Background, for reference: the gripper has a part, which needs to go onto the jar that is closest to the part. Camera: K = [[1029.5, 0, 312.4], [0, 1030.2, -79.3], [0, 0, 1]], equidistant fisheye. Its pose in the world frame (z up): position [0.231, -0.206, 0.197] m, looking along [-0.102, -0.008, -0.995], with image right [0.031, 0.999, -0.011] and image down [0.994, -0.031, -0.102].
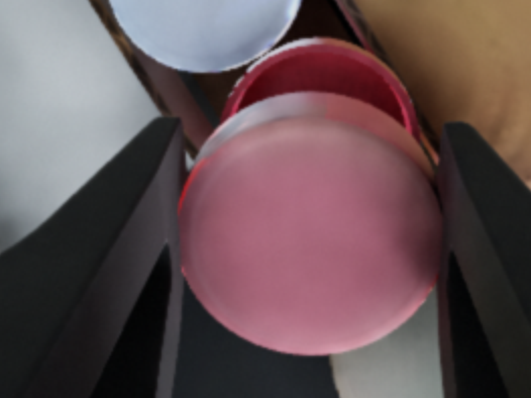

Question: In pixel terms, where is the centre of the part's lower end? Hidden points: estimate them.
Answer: (312, 211)

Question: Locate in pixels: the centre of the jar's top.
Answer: (318, 145)

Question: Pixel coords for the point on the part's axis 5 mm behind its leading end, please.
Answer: (310, 229)

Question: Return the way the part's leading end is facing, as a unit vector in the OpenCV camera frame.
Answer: [0.02, -0.15, 0.99]

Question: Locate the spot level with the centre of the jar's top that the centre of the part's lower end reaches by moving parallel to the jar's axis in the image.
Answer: (312, 204)

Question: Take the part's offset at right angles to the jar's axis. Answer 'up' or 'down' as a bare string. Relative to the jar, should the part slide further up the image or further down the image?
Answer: up

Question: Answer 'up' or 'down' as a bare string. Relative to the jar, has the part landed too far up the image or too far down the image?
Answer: down

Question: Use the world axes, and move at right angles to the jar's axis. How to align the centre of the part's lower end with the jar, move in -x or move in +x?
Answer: -x

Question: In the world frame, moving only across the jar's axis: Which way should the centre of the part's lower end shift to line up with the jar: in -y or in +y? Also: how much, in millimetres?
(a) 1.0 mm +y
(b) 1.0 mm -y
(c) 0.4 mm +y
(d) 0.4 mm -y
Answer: a

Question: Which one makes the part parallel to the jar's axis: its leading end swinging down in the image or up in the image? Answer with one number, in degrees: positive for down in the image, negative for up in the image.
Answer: 14.3

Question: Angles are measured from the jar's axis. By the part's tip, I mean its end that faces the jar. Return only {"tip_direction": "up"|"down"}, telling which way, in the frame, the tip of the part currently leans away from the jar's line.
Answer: {"tip_direction": "up"}

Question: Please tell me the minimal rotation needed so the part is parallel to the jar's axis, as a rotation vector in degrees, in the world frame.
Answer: [-1, -14, 0]

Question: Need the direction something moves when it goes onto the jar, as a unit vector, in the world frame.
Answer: [0.00, 0.00, -1.00]

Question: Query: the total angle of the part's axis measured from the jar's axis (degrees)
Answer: 14.3°
